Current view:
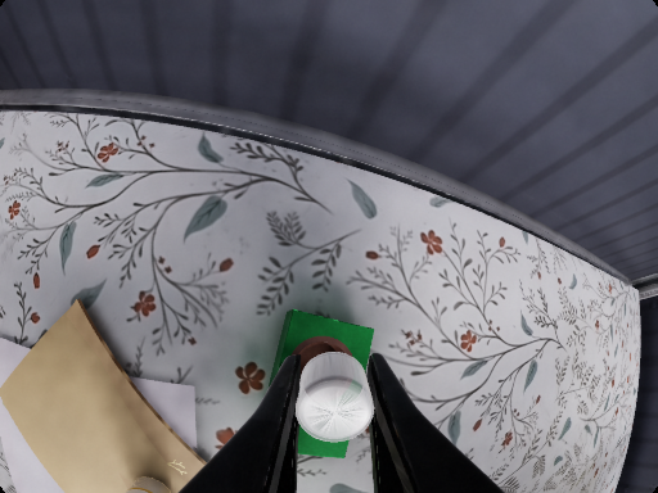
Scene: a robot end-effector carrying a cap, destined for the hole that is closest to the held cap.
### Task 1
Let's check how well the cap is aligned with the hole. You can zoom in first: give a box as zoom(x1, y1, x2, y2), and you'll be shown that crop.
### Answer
zoom(260, 300, 400, 440)
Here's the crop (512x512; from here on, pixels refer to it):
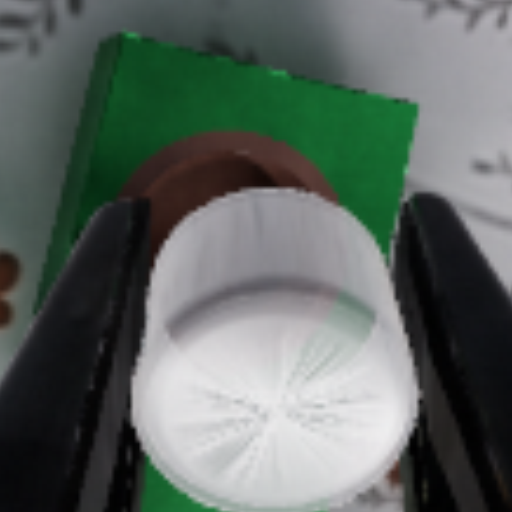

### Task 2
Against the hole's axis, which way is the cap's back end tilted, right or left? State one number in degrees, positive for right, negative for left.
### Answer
-15

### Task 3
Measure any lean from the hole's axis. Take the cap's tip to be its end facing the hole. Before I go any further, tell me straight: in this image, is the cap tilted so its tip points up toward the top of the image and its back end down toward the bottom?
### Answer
Yes

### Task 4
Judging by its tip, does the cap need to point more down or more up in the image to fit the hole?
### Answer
down

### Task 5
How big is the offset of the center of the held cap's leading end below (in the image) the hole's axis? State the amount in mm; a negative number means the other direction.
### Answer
2.2

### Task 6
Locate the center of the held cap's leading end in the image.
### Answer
(270, 296)

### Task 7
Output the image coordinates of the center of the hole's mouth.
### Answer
(228, 253)

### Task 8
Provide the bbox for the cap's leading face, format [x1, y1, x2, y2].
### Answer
[150, 187, 388, 396]

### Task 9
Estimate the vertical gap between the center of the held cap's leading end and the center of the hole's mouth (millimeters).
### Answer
19.3 mm

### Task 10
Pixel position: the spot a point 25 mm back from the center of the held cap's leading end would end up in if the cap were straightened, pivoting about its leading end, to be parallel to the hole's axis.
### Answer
(351, 344)

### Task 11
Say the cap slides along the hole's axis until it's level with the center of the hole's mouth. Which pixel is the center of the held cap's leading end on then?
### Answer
(227, 270)

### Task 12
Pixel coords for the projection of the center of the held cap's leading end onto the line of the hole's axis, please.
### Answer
(271, 277)

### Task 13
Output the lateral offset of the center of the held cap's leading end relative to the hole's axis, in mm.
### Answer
2.2 mm
